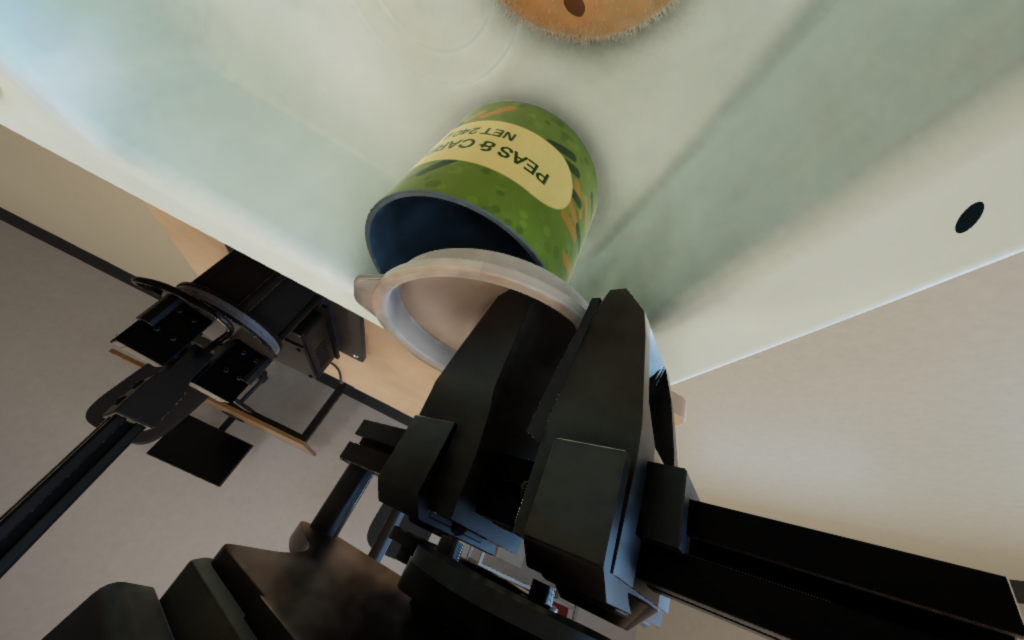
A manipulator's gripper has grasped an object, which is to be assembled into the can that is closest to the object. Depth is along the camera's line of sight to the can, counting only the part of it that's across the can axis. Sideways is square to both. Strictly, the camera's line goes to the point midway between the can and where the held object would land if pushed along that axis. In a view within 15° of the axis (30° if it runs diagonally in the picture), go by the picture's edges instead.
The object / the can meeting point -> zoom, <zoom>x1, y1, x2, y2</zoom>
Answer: <zoom>330, 80, 820, 570</zoom>
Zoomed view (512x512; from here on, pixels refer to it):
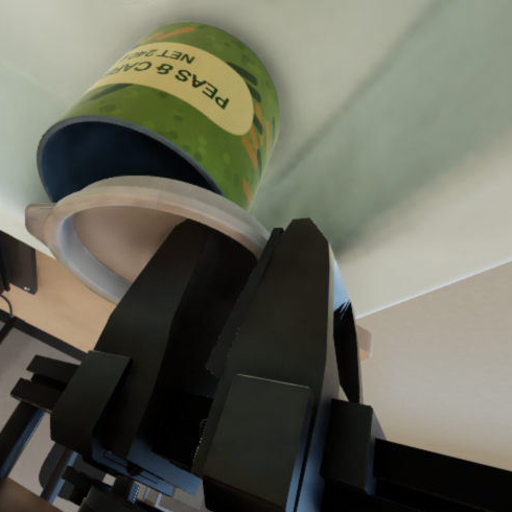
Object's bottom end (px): x=173, y=250
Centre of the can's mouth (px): x=133, y=214
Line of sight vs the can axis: 55°
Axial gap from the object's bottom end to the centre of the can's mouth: 7.0 mm

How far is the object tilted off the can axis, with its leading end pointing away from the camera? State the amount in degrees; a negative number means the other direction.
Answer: -1

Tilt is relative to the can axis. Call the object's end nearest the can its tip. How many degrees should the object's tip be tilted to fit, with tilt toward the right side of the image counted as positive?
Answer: 8°

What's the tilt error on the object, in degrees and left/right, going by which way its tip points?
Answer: 8° left
